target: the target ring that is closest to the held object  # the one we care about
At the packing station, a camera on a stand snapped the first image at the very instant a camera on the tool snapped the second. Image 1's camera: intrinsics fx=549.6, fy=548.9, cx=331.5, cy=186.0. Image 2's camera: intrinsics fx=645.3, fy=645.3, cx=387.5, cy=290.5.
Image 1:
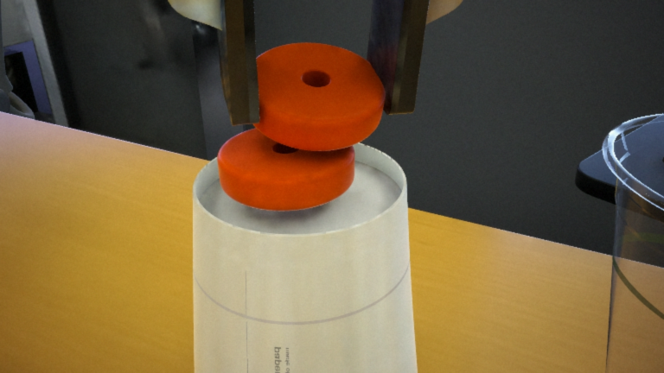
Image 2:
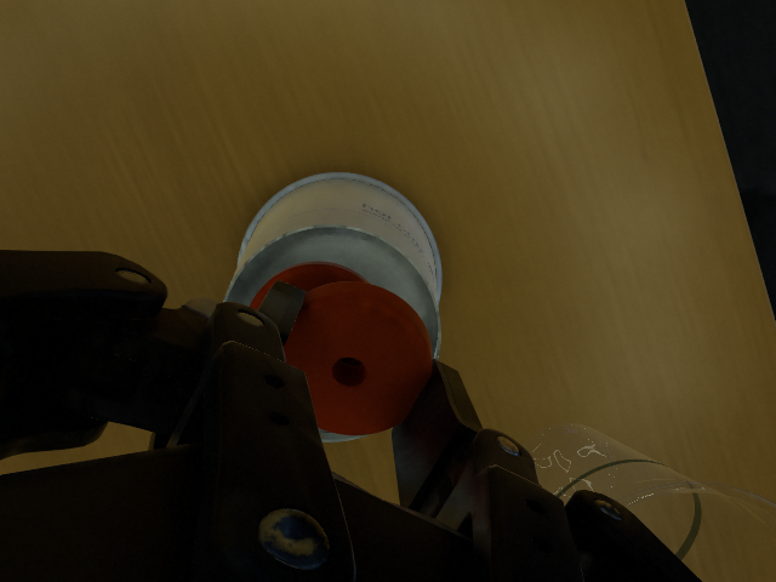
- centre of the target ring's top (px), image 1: (286, 146)
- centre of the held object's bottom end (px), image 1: (313, 108)
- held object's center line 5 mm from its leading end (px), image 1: (314, 93)
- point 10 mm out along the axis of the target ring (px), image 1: (284, 112)
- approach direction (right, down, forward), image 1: [0.01, 0.88, 0.47]
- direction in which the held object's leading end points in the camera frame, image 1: [-0.10, 0.70, 0.71]
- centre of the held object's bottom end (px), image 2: (353, 349)
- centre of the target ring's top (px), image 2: (316, 338)
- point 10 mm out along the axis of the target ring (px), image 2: (314, 348)
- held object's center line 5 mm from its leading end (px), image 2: (351, 360)
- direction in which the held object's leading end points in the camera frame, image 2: [0.07, -0.44, 0.90]
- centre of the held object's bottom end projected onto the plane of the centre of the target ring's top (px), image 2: (353, 340)
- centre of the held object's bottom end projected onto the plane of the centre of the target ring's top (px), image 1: (313, 138)
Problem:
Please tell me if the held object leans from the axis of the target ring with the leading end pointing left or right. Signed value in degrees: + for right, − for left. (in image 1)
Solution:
-5
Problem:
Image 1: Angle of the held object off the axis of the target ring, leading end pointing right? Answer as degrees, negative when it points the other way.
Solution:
-5
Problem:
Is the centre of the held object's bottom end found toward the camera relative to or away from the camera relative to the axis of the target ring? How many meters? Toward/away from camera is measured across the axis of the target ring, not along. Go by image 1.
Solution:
away, 0.0053 m
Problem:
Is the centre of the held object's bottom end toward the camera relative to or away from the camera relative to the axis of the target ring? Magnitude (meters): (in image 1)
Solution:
away, 0.0053 m
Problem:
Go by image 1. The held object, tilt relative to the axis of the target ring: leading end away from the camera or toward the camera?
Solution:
away
